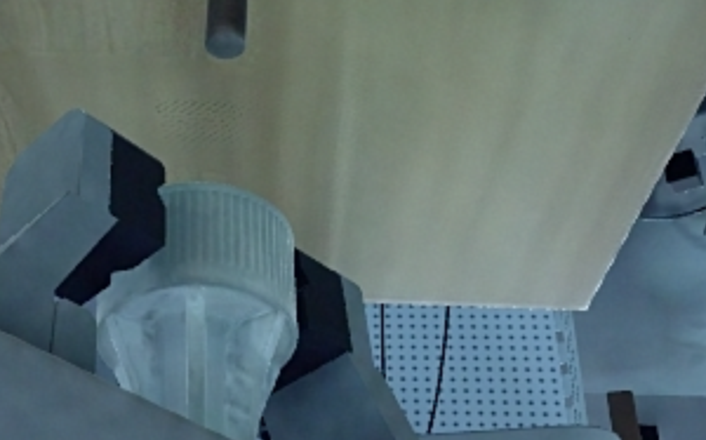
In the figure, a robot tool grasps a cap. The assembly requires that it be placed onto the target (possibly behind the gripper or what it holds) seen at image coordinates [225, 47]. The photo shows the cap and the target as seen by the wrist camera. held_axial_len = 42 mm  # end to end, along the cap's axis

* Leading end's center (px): (195, 245)
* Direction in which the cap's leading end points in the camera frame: [-0.01, -0.74, 0.67]
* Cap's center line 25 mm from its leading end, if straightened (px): (184, 407)
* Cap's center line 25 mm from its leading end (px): (197, 392)
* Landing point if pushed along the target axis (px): (209, 46)
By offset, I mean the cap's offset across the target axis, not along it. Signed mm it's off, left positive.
2.6 mm
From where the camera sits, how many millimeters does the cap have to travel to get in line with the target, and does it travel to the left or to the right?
2.6 mm, to the right
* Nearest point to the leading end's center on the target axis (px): (213, 246)
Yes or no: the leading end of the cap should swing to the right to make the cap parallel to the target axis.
Yes
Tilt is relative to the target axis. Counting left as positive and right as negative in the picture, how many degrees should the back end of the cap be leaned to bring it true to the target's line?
4°
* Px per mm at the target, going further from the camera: 3.9
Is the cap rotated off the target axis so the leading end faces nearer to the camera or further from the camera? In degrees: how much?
Further, 11°
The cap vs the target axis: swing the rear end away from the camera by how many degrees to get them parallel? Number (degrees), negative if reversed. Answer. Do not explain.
11
